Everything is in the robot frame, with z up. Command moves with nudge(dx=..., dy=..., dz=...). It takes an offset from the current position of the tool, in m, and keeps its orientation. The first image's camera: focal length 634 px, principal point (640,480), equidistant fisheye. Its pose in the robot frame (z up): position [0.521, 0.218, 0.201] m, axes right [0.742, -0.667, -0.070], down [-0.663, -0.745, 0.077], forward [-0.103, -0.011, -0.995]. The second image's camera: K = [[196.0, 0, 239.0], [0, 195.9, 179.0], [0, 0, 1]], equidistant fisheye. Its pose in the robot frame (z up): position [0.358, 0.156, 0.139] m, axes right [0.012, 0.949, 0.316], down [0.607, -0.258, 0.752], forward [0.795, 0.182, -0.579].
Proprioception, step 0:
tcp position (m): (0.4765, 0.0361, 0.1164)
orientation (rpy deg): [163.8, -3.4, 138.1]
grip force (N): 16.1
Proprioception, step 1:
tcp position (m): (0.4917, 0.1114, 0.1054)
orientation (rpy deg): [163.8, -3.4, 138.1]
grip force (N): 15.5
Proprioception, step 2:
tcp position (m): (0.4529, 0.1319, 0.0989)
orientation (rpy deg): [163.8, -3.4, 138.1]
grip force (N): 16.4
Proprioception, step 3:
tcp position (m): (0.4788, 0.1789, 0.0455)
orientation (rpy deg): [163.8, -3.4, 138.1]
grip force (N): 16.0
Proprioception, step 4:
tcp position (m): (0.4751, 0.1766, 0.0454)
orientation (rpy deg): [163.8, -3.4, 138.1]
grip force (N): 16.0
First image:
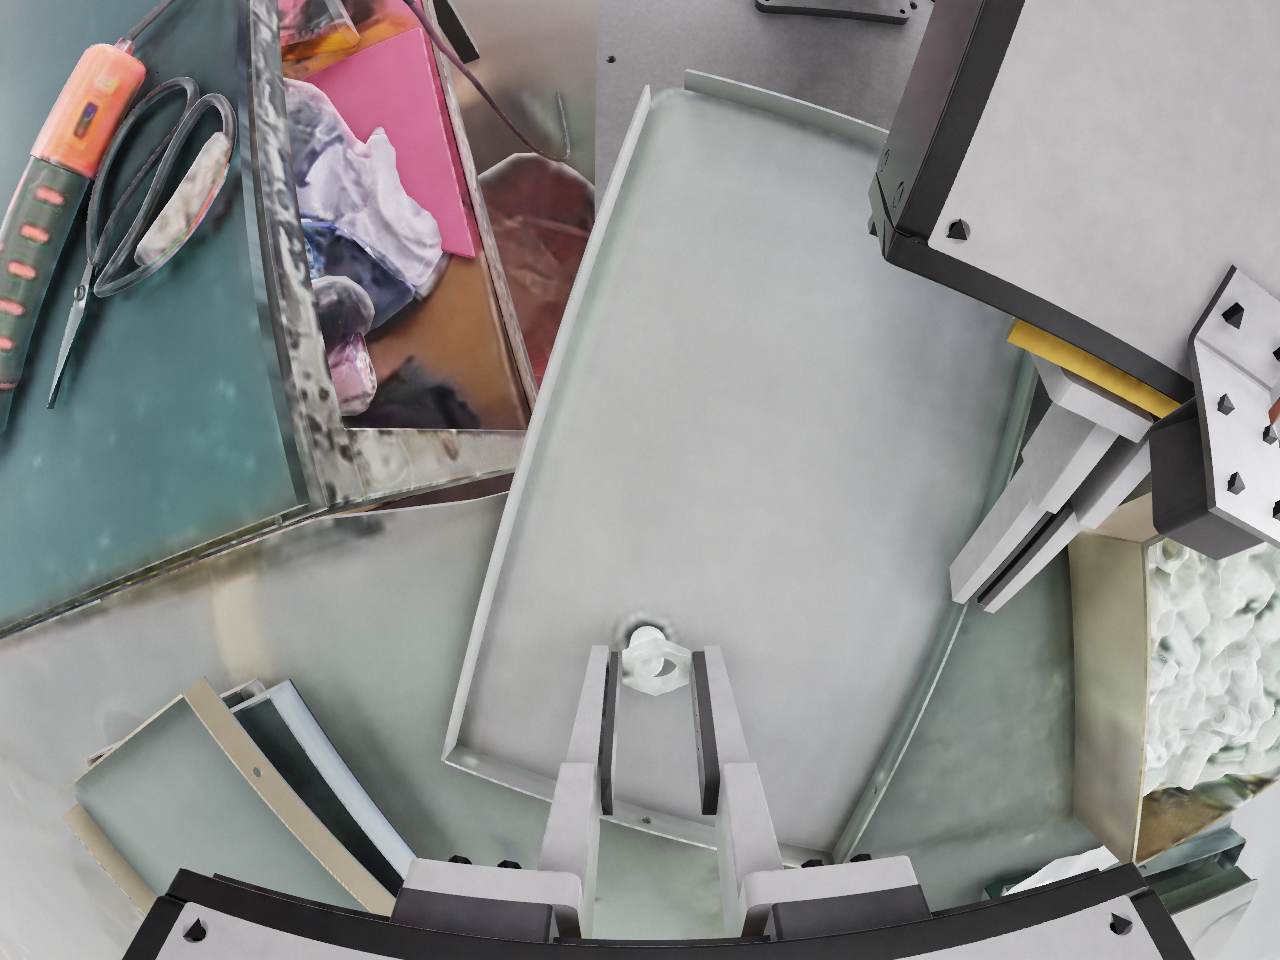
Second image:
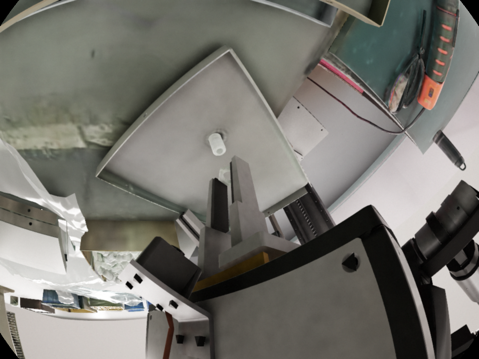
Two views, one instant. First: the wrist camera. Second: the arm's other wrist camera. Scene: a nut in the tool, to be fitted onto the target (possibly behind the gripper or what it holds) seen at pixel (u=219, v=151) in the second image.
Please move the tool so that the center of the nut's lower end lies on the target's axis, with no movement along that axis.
nudge(dx=-0.0081, dy=-0.0027, dz=0.0000)
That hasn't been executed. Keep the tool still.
nudge(dx=0.0000, dy=0.0000, dz=0.0000)
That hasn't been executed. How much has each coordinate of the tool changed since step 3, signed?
(-0.0037, -0.0023, -0.0001)
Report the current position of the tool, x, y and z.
(0.4751, 0.1766, 0.0454)
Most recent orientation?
[163.8, -3.4, 138.1]
